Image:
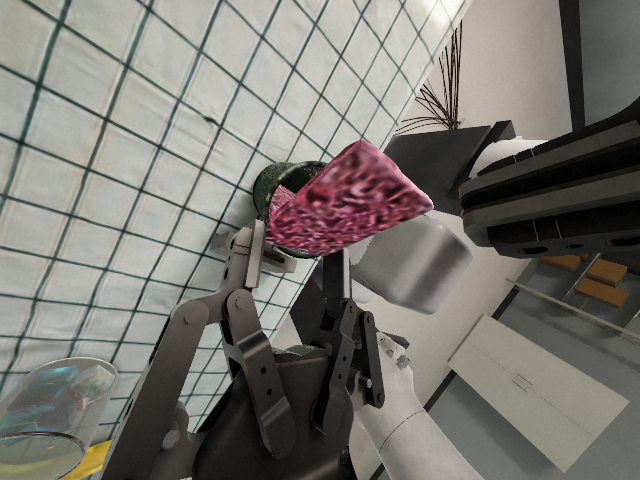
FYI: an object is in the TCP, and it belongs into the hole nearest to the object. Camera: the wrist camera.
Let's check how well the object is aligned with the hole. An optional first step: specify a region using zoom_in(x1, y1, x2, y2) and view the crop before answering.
zoom_in(120, 30, 480, 390)
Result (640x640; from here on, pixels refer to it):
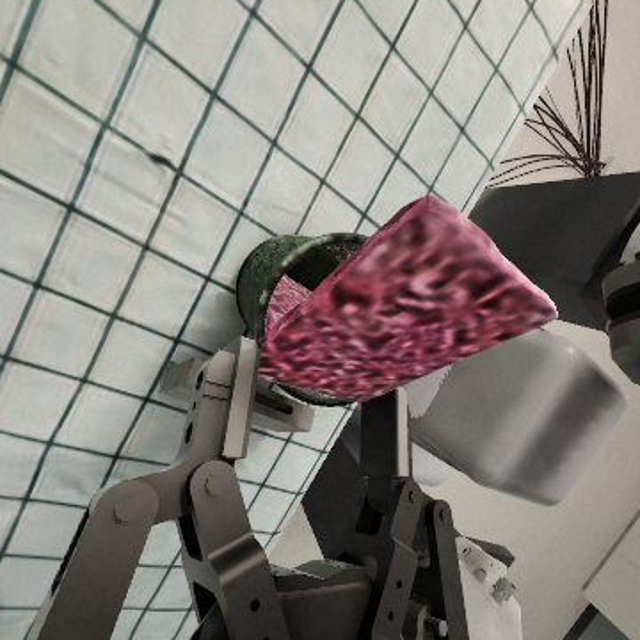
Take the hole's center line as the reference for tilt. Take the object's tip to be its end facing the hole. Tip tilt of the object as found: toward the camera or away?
As found, the tip is tilted 2° away from the camera.
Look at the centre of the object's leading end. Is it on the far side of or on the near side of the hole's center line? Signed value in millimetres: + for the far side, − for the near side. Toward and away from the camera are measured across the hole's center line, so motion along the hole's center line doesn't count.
-25
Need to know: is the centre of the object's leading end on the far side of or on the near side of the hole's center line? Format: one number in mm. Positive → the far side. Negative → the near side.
-25
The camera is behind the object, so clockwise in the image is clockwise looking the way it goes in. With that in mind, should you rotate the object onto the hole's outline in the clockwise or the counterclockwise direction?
Rotate it in the clockwise direction.
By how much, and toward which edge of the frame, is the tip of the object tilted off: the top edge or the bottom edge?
13° toward the bottom edge
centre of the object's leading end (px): [304, 385]
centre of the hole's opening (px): [254, 396]
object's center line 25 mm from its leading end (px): [340, 364]
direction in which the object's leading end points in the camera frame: [-0.63, 0.34, 0.70]
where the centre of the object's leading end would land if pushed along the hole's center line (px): [215, 400]
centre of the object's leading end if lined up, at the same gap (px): [347, 381]
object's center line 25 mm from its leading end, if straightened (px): [346, 379]
